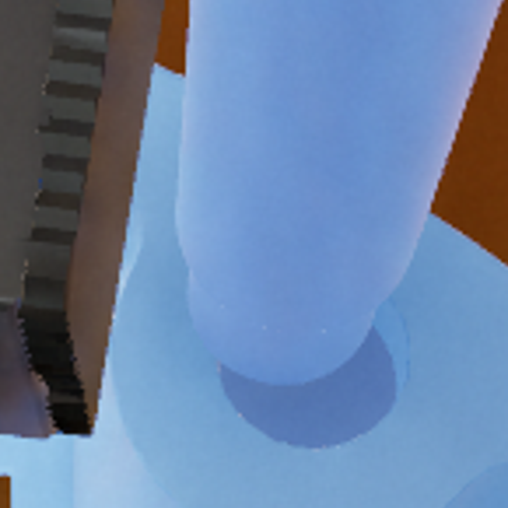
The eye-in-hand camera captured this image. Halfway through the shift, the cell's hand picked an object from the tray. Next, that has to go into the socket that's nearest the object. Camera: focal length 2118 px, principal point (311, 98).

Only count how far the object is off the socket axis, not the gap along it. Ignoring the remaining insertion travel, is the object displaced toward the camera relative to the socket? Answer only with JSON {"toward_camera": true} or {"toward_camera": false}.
{"toward_camera": false}
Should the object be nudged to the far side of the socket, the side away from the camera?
No
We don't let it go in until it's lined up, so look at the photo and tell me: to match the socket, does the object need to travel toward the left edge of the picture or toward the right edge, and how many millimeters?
Toward the right edge, 4.0 mm
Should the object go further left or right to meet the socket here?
right
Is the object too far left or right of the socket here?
left
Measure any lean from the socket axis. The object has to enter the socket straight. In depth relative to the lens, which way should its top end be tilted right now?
Toward the lens
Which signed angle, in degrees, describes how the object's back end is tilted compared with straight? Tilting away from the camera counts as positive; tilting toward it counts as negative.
+3°
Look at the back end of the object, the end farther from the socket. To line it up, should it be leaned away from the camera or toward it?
Toward it
